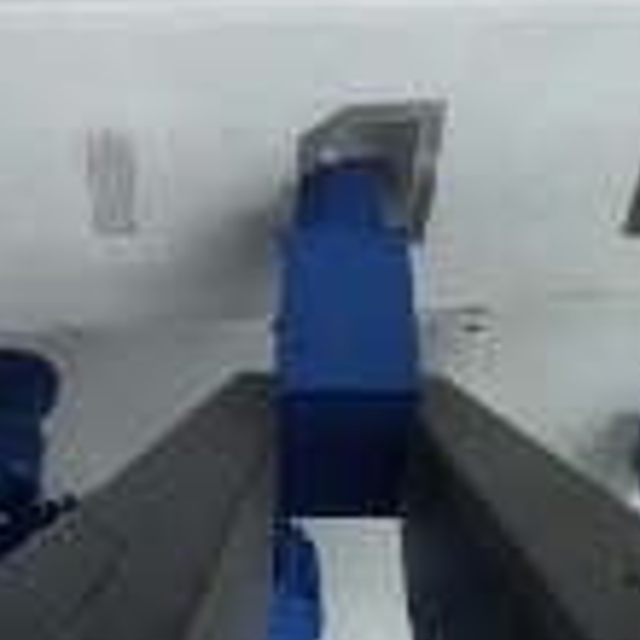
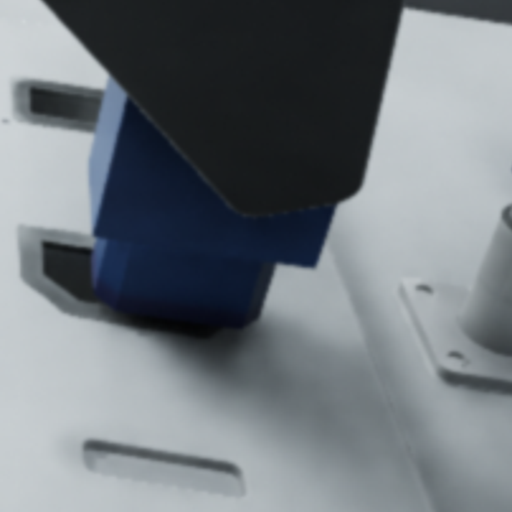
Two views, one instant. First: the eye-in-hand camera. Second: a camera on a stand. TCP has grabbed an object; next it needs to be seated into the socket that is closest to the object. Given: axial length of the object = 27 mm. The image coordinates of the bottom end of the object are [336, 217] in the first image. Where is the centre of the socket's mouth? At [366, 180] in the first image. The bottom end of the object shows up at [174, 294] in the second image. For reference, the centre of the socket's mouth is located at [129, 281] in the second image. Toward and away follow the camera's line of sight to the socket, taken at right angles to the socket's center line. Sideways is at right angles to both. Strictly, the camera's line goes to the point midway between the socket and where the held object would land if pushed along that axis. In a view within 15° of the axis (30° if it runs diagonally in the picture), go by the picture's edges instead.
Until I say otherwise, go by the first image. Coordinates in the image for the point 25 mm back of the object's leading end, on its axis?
[342, 440]
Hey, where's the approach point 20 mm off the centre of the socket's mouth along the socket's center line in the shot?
[390, 349]
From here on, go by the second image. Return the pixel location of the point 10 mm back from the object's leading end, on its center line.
[196, 216]
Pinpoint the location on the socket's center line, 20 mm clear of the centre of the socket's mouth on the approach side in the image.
[174, 117]
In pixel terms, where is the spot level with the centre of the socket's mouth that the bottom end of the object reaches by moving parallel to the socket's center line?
[170, 306]
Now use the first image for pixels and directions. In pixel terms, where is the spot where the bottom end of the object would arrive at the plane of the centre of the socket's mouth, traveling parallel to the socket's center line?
[335, 205]
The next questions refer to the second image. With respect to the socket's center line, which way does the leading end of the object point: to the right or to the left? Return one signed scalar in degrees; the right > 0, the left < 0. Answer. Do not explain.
+0.5
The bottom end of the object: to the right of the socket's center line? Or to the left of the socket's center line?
Right
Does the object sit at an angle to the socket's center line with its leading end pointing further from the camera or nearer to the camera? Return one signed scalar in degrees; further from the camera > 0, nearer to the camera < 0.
+4.3
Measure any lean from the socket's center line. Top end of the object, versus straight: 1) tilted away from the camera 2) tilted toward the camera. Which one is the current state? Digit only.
2
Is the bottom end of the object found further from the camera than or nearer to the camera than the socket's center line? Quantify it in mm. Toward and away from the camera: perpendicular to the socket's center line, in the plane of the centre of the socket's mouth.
Nearer, 2 mm
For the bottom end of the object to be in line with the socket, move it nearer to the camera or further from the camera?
Further
